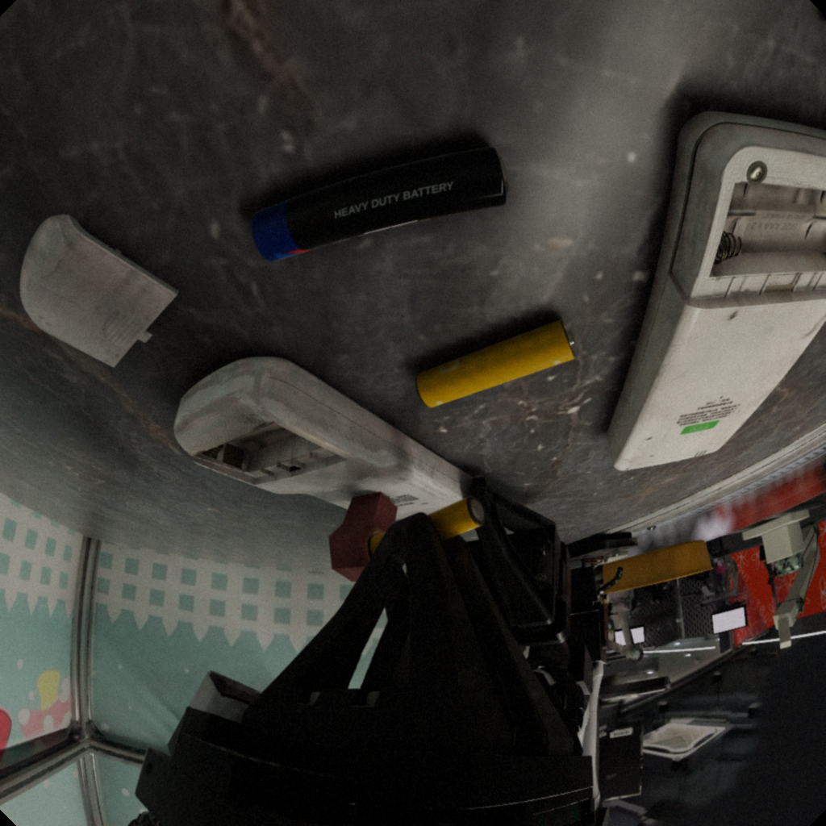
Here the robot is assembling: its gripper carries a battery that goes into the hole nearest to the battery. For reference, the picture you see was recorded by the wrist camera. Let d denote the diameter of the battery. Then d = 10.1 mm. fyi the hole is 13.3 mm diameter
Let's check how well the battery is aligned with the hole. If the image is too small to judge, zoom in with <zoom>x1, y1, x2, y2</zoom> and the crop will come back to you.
<zoom>310, 450, 490, 630</zoom>
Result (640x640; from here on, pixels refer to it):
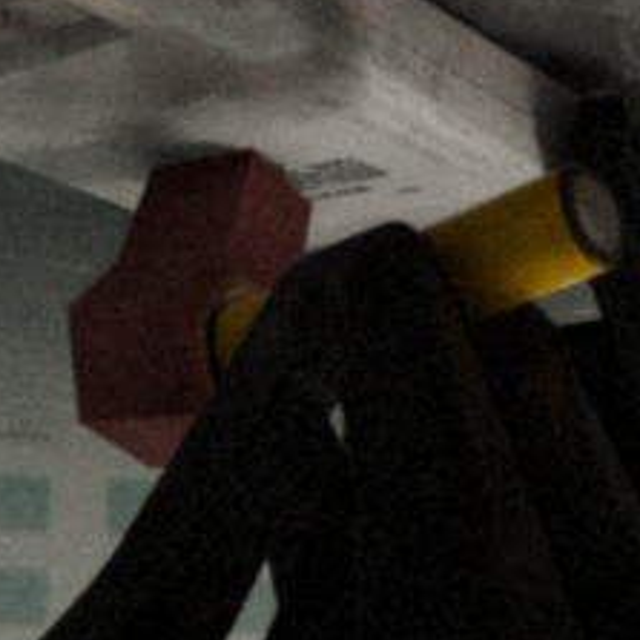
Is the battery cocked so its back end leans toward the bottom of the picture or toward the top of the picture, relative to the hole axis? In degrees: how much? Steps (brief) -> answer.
Leading end at (239, 354)
30 mm back along its center line: (477, 263)
If it were straight, that would be at (498, 321)
The difference has a component of 60.9 px toward the top of the picture
At about 10.69 px/mm, that's 60.9 / 10.69 = 5.7 mm
Its back end leans asin(5.7 / 30) = 11° that way, so its leading end points toward the bottom of the picture
=> Up, 11 degrees
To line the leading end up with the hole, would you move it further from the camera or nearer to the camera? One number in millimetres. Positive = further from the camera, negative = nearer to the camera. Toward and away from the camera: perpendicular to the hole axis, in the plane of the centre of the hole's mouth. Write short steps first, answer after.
Leading end at (239, 354), hole at (244, 349)
Gap along the axis ≈ 3.1 mm
Pushed straight in, it lands at (215, 357)
Its miss has a component of 29.3 px nearer to the camera
Scale that way ≈ 5.74 px/mm
Offset = 29.3 / 5.74 = 5.1 mm
=> 5.1
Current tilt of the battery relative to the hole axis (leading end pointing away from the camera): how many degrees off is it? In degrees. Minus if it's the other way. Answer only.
3
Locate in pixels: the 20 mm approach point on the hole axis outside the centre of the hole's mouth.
(403, 329)
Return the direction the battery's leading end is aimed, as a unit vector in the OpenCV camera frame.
[-0.78, 0.46, 0.43]
